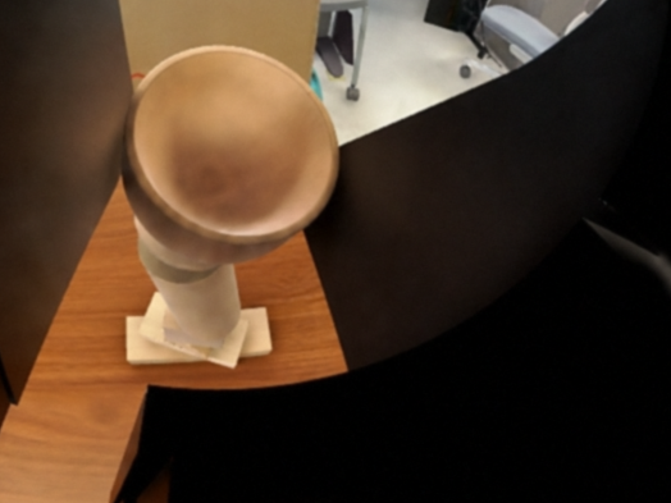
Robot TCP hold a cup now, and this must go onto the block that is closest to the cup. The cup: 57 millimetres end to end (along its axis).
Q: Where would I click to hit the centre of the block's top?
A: (183, 241)
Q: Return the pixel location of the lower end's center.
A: (194, 210)
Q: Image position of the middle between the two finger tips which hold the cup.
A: (215, 154)
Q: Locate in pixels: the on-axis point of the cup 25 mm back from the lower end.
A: (208, 186)
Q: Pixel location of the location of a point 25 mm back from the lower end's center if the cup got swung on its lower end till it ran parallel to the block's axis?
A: (193, 163)
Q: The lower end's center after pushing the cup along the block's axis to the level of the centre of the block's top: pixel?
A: (194, 222)
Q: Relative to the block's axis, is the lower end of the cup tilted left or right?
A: left
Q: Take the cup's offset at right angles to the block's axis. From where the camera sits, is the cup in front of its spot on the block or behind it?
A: behind
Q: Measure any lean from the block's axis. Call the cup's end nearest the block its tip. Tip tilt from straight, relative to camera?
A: 17° away from the camera.
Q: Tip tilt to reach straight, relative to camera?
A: 17° toward the camera.
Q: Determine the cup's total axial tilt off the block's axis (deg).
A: 19
